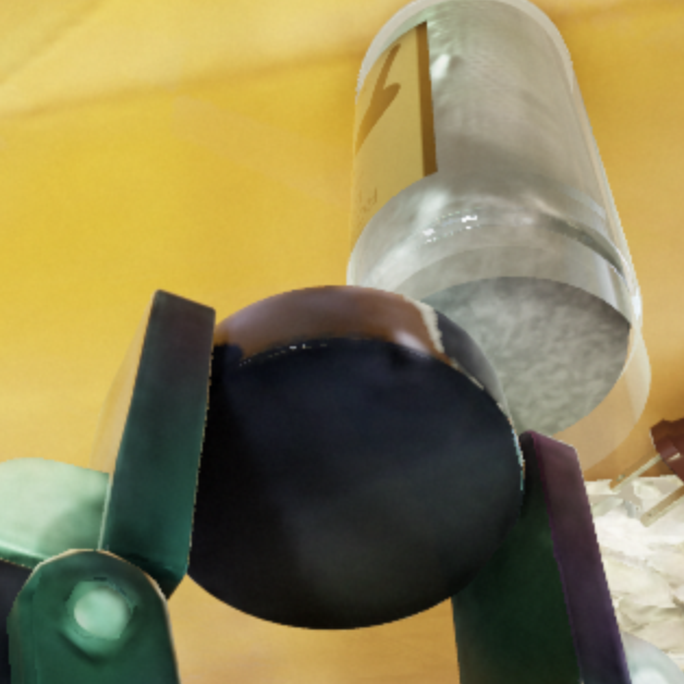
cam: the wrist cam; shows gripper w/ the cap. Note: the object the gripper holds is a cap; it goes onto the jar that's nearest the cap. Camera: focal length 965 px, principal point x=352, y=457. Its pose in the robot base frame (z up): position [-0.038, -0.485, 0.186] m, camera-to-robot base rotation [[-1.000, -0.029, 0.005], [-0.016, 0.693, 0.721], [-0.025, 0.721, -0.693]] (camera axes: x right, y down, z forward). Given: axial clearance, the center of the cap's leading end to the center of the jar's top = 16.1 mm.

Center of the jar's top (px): x=494, y=357
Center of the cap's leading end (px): x=335, y=440
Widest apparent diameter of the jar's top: 268 px
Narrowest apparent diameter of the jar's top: 202 px
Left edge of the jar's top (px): x=363, y=362
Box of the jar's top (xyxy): [364, 246, 630, 448]
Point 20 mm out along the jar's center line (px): x=507, y=460
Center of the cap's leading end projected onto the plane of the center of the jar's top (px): x=339, y=359
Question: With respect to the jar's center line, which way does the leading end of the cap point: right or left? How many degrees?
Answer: 5° left
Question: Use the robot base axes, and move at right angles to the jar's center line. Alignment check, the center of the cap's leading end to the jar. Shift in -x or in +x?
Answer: -x
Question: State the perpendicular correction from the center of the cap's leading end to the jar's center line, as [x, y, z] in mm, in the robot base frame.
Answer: [-21.7, -1.1, 0.0]
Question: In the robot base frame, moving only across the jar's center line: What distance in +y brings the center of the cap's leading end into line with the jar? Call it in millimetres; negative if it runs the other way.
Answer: -1
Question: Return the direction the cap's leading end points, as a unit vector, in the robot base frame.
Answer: [0.07, 0.16, -0.99]
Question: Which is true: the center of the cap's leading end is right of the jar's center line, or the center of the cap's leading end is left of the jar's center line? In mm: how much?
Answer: 22 mm left
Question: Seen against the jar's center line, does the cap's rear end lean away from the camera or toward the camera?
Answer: Toward
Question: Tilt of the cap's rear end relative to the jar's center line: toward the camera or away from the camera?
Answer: Toward
